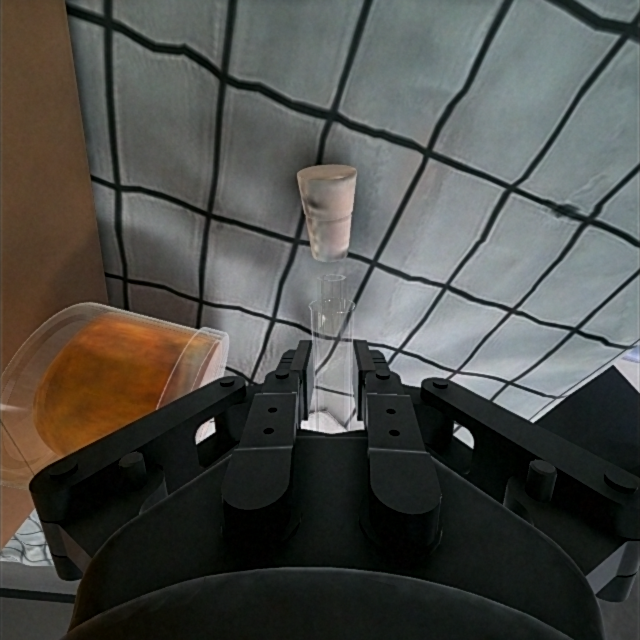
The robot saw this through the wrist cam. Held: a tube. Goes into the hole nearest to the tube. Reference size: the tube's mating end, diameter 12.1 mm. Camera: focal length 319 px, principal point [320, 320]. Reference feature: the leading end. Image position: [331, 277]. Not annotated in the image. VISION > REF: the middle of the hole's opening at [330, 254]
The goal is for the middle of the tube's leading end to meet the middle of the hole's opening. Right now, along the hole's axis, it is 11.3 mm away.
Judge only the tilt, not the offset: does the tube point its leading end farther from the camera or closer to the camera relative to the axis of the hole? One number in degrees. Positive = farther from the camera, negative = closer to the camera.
17

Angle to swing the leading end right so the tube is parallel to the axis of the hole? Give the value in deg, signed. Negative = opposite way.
-1
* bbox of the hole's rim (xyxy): [314, 247, 345, 261]
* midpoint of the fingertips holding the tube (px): [332, 364]
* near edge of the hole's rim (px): [330, 261]
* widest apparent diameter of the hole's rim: 32 px
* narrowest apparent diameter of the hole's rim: 14 px
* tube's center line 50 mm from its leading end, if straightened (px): [334, 359]
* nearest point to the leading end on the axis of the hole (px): [331, 277]
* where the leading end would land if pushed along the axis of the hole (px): [330, 254]
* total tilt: 17 deg
